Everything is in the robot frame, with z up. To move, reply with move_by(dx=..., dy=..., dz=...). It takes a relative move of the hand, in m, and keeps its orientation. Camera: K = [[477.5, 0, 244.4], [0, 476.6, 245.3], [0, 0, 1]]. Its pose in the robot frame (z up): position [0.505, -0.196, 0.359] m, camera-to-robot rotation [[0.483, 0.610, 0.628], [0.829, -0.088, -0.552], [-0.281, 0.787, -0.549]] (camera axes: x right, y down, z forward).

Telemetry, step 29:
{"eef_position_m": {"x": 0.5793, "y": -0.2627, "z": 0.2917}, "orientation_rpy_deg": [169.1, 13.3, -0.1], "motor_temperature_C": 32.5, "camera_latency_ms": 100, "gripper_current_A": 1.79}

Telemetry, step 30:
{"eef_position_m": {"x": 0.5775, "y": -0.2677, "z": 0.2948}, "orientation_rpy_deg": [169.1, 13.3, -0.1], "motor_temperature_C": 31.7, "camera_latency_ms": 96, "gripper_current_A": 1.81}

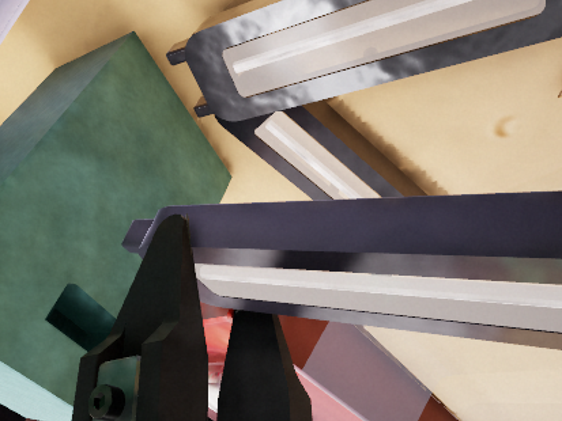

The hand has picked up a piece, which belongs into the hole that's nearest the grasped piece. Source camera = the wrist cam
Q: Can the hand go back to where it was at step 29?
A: move_by(dx=0.0018, dy=0.0050, dz=-0.0031)
